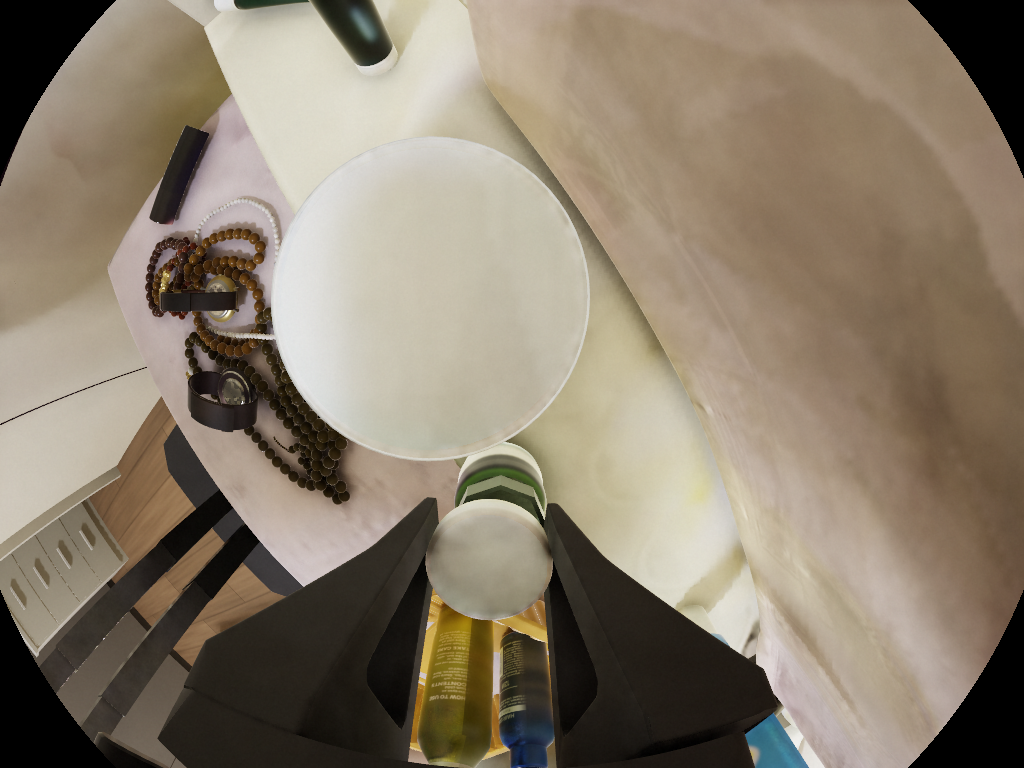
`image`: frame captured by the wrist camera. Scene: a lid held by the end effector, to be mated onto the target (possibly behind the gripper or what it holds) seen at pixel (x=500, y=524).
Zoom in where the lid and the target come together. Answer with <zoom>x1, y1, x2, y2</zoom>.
<zoom>400, 440, 600, 640</zoom>
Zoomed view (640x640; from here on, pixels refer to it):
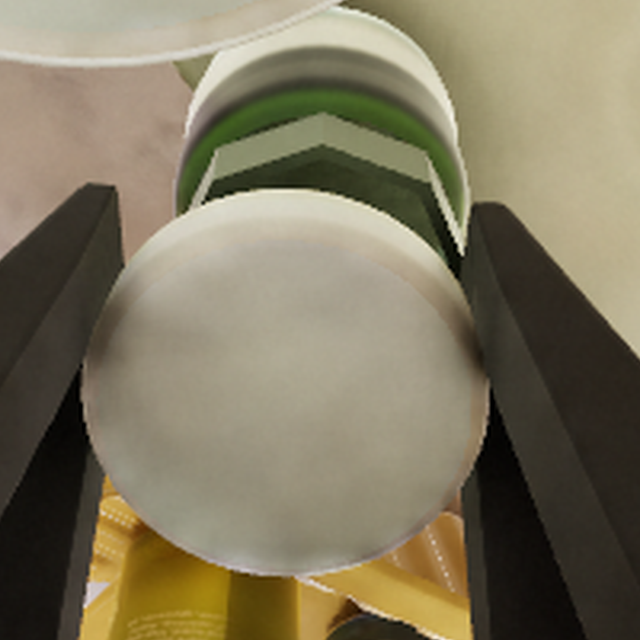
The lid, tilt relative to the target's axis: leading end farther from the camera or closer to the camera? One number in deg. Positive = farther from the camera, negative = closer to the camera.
16
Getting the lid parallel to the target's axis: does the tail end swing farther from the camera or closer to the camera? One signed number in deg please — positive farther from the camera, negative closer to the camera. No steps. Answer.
16
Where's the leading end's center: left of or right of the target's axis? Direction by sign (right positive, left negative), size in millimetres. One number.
-2.7
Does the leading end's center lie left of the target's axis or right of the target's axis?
left
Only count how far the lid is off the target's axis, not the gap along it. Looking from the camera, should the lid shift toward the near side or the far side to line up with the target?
Near side
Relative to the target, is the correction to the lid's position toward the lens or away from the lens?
Toward the lens
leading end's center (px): [287, 369]
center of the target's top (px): [320, 271]
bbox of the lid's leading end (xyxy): [97, 187, 479, 530]
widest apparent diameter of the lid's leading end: 382 px
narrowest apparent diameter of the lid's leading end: 341 px
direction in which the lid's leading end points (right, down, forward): [-0.02, 0.04, 1.00]
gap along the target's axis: 12.5 mm
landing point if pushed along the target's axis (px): [290, 285]
